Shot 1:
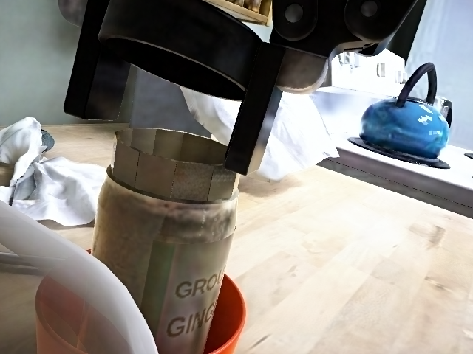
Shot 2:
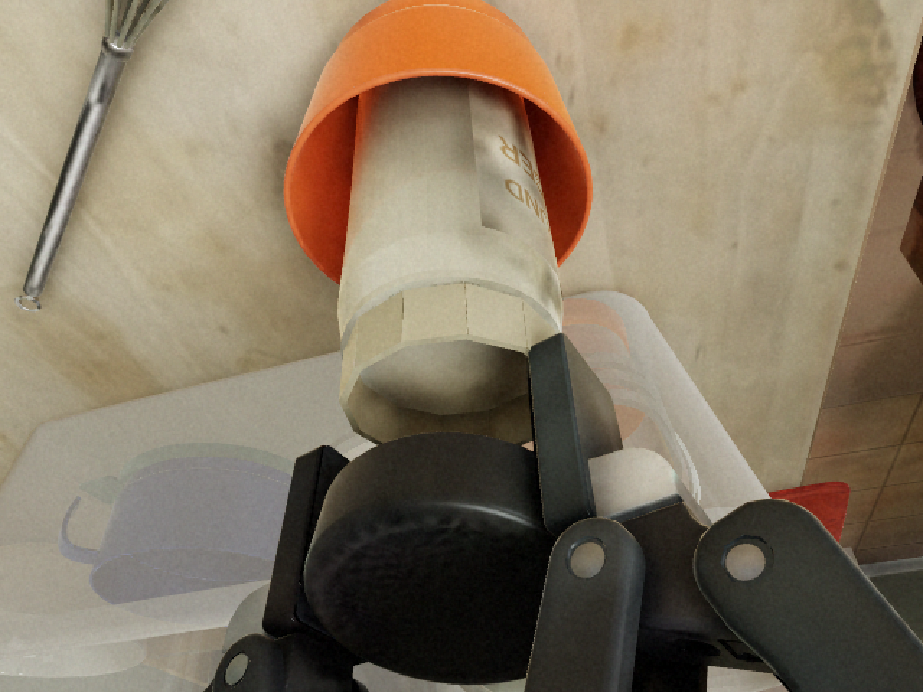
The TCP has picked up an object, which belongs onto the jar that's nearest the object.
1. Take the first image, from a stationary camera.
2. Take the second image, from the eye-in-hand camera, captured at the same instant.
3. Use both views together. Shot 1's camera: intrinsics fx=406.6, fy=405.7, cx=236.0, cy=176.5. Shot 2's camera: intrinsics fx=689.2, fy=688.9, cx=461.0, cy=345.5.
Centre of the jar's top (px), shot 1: (181, 144)
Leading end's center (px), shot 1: (177, 73)
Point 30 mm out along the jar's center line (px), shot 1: (197, 51)
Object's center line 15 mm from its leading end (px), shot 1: (193, 26)
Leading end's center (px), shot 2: (458, 531)
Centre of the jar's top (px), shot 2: (453, 406)
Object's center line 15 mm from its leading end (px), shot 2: (451, 606)
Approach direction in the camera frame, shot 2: [-0.03, -0.78, 0.63]
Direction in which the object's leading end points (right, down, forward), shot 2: [0.07, -0.59, 0.80]
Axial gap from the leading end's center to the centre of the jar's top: 22 mm
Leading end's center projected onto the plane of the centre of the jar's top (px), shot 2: (455, 423)
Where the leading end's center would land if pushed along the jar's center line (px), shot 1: (165, 144)
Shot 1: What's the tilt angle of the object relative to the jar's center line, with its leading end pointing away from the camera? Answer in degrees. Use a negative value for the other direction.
-14
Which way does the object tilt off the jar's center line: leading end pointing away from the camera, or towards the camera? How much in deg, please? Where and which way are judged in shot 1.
Towards, 14°
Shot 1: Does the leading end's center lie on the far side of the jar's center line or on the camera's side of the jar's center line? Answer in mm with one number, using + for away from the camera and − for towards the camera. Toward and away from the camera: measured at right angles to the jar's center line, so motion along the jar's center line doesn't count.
-4
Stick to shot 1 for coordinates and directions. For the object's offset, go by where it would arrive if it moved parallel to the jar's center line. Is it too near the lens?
Yes
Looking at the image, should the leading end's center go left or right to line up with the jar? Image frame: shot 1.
Right
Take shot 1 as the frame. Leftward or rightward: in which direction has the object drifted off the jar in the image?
Leftward
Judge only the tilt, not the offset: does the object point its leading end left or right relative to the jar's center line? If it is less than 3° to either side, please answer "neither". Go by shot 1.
Left
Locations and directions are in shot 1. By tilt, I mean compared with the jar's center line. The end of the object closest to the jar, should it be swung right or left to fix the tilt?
It should be swung right.
